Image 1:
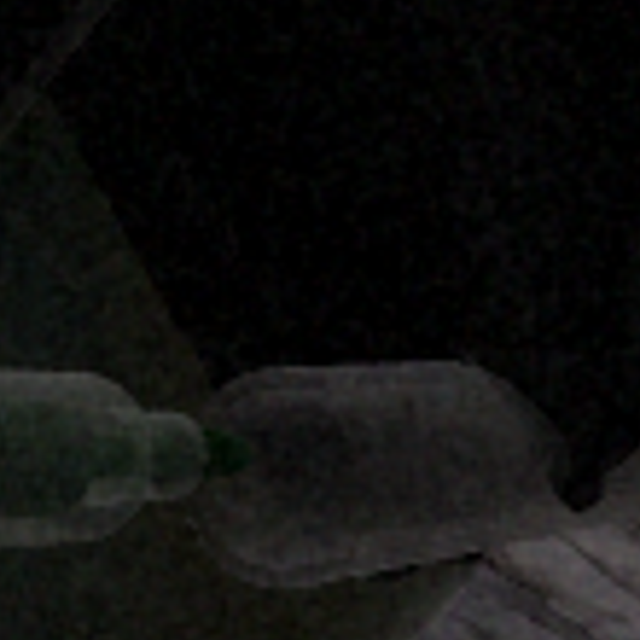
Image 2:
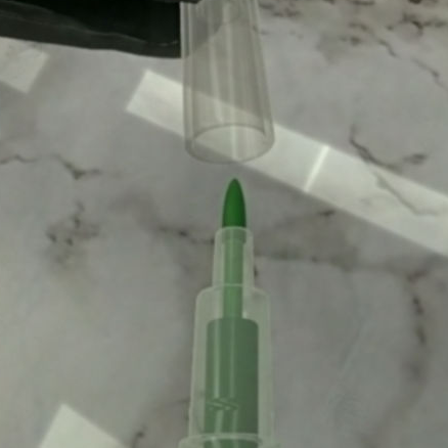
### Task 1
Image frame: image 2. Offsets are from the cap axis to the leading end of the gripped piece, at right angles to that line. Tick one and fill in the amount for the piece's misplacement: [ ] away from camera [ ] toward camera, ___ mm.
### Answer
Toward camera, 2 mm
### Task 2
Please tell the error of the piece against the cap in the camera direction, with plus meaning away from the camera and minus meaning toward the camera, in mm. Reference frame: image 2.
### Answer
-2 mm
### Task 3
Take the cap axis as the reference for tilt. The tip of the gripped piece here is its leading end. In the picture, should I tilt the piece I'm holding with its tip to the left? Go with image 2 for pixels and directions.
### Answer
Yes
